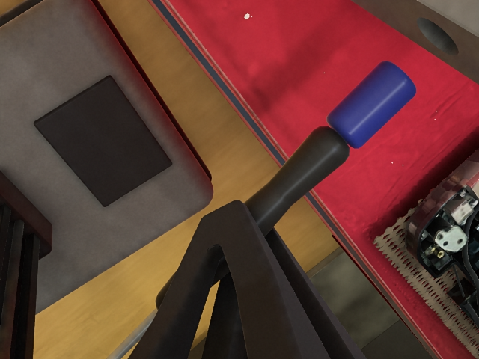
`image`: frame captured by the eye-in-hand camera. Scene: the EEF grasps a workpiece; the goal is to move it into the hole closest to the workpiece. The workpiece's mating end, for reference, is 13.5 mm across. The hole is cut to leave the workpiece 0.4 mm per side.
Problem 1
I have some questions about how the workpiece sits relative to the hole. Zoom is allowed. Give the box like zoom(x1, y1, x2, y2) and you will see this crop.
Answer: zoom(239, 0, 479, 240)
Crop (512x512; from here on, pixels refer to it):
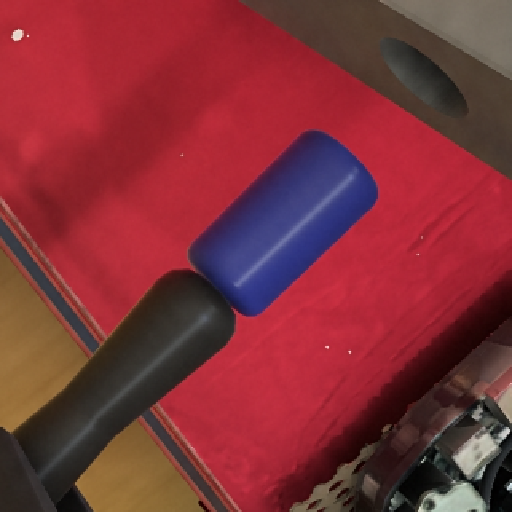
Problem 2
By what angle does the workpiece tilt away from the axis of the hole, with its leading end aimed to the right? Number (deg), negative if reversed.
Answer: 1
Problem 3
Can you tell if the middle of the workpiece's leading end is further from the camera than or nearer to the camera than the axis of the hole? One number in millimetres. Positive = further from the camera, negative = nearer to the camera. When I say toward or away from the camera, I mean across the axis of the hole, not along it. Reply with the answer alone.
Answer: 3.8
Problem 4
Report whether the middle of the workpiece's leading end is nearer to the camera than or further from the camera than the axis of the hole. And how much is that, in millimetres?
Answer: 3.8 mm further
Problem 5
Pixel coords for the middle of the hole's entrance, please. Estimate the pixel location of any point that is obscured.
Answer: [423, 78]
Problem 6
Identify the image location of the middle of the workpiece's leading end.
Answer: [346, 159]
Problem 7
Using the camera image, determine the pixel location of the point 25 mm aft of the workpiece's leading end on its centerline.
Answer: [209, 296]
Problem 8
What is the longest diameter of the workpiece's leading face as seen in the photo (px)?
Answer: 102
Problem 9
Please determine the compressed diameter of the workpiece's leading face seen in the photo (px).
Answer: 23
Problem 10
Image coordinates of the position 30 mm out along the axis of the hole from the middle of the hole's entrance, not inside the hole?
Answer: [252, 253]
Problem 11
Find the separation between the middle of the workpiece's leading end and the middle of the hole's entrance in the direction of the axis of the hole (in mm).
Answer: 12.6
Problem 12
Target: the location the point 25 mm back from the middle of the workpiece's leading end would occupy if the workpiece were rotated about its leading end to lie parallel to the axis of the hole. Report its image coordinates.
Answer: [211, 298]
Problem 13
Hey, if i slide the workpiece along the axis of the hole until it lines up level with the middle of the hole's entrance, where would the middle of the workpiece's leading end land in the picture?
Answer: [417, 86]
